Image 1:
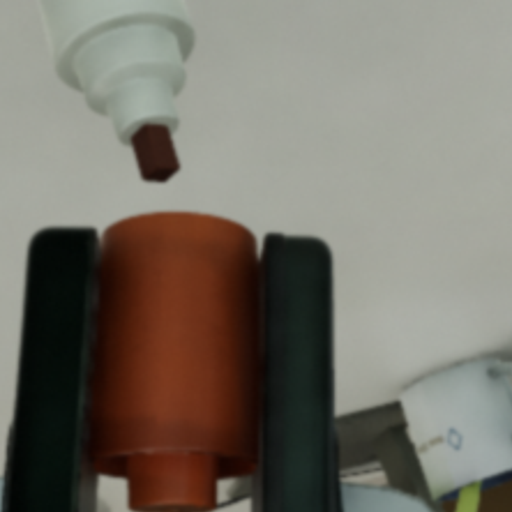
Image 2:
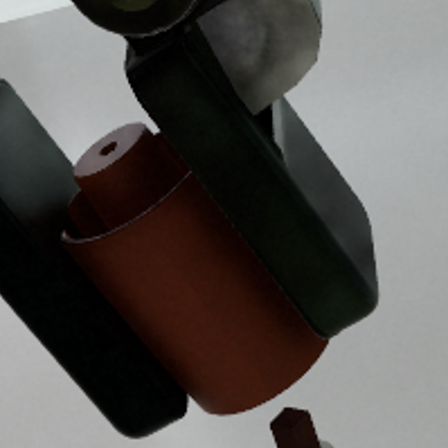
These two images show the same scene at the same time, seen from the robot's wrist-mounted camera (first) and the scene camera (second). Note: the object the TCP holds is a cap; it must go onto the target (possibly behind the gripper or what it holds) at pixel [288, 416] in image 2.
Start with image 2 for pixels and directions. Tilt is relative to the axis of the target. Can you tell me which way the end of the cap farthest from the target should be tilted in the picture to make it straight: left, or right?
Right
